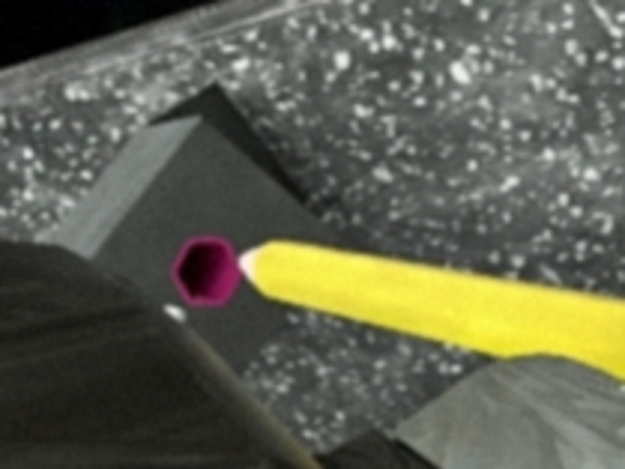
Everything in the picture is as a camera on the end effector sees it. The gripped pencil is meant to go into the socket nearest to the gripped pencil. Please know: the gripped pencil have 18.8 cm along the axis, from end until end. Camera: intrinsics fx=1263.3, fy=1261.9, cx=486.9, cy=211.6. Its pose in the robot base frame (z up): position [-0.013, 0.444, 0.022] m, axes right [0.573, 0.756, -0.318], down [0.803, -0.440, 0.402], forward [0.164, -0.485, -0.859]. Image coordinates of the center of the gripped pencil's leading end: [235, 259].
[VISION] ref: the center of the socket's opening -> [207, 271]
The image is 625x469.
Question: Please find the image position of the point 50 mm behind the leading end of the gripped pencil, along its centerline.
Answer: [454, 306]
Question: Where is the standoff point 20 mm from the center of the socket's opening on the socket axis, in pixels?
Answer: [262, 274]
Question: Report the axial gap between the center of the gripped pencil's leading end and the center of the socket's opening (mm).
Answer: 27 mm
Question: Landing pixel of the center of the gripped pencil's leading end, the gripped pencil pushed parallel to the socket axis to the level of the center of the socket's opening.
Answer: [163, 256]
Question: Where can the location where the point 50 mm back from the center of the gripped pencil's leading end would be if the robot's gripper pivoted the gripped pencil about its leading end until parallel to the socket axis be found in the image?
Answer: [439, 267]
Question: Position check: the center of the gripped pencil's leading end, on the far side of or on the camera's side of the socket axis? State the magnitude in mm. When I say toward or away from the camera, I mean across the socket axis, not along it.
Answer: Camera's side, 7 mm
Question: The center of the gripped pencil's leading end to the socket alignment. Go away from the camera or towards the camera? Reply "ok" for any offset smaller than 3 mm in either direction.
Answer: Away
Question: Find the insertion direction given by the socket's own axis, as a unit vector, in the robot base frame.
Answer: [-0.17, -0.83, -0.53]
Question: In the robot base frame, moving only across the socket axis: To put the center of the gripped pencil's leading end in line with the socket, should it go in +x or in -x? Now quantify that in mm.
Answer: +x, 6 mm
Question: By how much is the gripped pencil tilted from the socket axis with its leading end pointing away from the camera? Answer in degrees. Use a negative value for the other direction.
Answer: -2
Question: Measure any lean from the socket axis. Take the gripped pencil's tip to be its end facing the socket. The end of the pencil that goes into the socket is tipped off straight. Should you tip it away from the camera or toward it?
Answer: away
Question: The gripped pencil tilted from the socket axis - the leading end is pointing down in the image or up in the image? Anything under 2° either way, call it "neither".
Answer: Up
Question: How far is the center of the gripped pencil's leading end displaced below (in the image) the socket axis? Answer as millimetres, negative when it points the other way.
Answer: -2
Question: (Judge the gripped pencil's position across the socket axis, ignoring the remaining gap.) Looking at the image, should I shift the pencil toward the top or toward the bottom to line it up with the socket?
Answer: Shift it toward the bottom of the image.
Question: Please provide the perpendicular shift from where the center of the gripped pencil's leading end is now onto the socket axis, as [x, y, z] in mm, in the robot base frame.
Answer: [5.7, 1.4, -4.1]
